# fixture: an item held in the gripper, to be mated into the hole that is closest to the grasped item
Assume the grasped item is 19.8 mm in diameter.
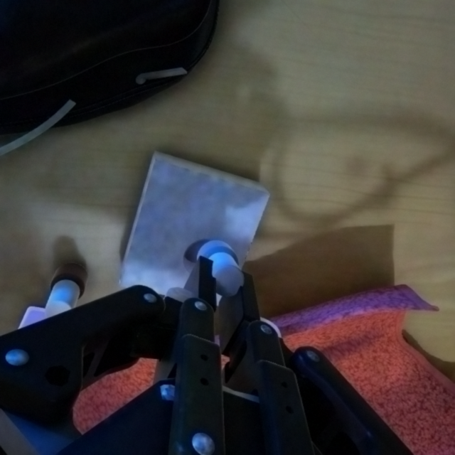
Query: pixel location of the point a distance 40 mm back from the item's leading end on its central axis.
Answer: (227, 279)
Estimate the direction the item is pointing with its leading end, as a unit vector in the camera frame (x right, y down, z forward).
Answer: [-0.16, -0.16, 0.97]
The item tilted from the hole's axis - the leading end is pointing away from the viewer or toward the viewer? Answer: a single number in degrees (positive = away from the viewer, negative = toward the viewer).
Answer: 12
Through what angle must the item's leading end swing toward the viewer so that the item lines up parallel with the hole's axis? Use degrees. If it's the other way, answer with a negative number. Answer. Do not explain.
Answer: 12
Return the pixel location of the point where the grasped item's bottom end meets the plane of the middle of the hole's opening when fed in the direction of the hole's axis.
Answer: (208, 240)
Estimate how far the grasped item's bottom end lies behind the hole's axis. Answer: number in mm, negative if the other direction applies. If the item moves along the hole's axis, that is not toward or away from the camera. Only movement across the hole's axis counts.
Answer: -10
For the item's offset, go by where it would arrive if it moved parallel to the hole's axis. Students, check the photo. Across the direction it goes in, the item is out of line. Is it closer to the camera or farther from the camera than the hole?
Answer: Closer
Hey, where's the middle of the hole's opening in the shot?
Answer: (204, 258)
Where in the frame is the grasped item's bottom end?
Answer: (215, 258)
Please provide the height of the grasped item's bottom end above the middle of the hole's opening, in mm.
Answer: 24 mm
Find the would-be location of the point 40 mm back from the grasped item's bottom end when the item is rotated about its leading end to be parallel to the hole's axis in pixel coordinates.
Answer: (229, 297)
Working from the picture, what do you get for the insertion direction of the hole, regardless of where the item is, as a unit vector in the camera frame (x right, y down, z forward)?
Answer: [-0.19, -0.36, 0.92]
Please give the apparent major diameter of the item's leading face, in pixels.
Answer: 38 px
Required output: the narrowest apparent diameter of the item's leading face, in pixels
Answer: 36 px
